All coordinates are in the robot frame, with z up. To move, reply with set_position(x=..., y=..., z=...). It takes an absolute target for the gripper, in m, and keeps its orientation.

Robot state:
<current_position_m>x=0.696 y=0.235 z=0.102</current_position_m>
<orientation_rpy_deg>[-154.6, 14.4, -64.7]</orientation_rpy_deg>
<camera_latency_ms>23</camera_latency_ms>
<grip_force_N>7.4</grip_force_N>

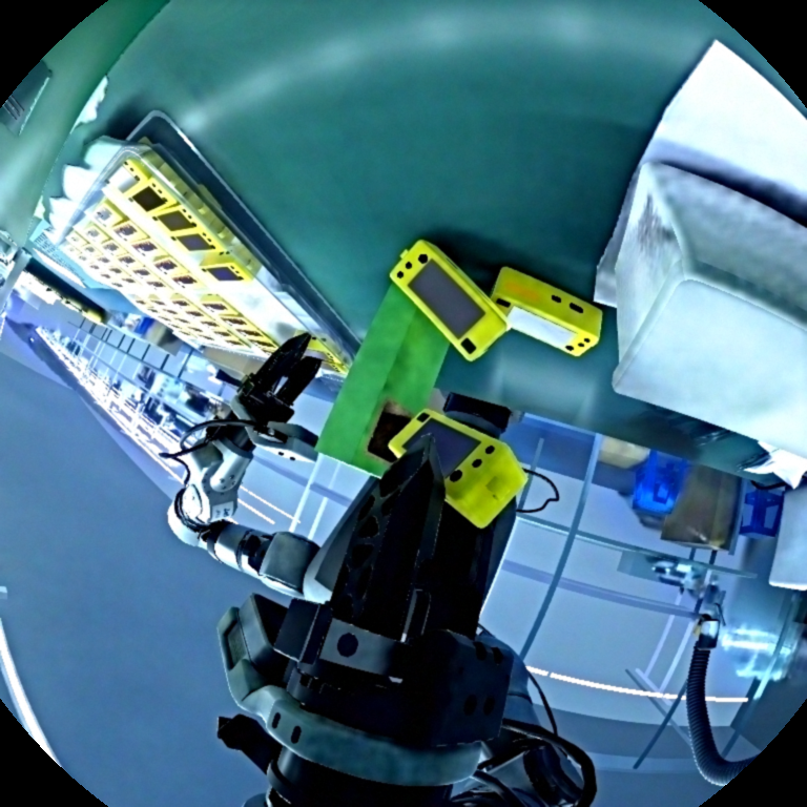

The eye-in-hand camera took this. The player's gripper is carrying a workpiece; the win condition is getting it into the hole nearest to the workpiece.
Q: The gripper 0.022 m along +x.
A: set_position(x=0.718, y=0.235, z=0.102)
